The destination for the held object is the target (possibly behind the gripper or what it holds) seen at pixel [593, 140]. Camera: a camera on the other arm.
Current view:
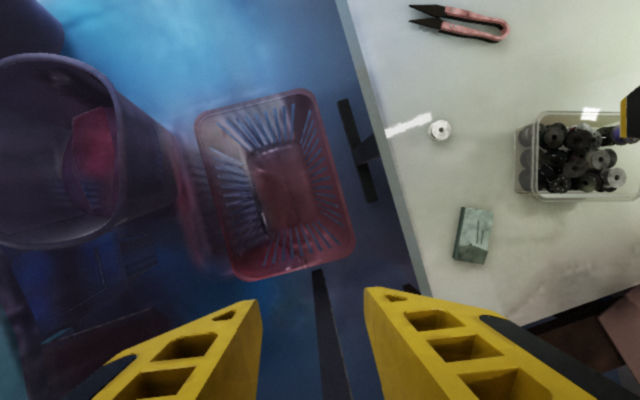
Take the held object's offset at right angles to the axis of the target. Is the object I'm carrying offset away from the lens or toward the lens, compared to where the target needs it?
It's offset toward the lens.
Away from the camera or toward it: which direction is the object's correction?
Away from the camera.
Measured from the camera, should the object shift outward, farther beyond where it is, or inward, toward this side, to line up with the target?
Outward
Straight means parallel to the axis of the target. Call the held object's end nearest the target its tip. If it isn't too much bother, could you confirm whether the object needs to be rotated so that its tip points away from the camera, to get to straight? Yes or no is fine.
No
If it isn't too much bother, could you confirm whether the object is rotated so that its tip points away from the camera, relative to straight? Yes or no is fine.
Yes
